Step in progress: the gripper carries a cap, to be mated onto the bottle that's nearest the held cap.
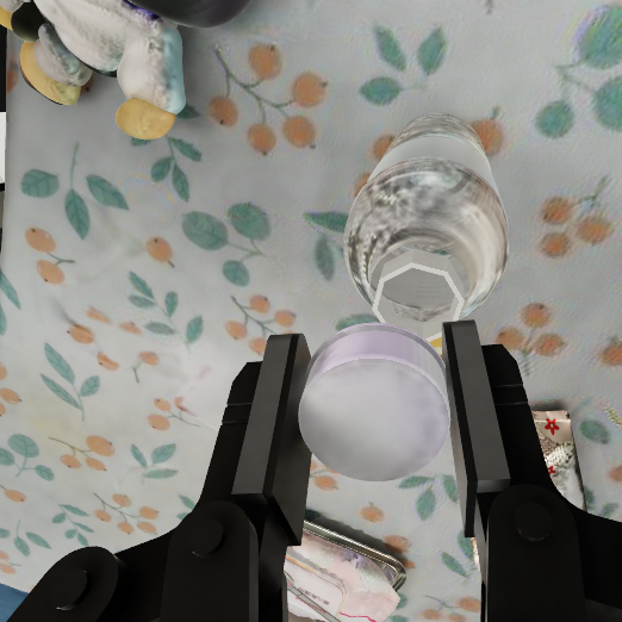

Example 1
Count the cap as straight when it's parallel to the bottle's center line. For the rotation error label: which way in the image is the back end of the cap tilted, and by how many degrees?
Right, 5°
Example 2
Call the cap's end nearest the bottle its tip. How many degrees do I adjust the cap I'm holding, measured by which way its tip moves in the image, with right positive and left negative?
5°
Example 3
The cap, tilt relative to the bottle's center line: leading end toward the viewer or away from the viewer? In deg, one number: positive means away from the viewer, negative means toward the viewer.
6
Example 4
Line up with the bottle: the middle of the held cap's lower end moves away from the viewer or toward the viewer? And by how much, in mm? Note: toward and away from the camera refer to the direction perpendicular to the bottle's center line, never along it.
Toward, 3 mm
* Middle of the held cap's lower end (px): (377, 386)
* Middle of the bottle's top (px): (417, 305)
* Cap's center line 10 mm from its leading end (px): (375, 413)
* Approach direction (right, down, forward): [0.13, -0.47, 0.87]
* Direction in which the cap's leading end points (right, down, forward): [0.03, -0.40, 0.92]
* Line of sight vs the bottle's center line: 28°
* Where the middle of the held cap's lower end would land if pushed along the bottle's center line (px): (393, 311)
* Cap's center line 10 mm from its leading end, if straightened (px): (370, 416)
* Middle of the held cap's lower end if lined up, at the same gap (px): (407, 380)
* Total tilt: 7°
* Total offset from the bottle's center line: 7 mm
